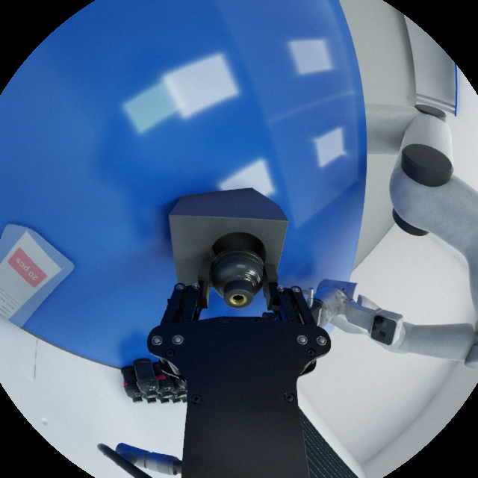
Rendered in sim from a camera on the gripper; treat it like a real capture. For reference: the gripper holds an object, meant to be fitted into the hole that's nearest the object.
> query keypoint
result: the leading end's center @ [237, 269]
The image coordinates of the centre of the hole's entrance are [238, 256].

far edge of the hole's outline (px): [239, 277]
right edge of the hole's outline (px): [266, 255]
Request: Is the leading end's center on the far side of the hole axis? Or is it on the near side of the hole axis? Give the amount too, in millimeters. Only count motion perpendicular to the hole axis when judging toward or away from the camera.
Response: 7 mm to the far side
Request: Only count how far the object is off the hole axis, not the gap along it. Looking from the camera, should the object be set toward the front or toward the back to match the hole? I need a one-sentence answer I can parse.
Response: It should be set toward the front.
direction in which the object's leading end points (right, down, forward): [-0.02, -0.51, 0.86]
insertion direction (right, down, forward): [-0.03, -0.51, 0.86]
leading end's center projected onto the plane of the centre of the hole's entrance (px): [237, 263]
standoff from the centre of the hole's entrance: 7 mm
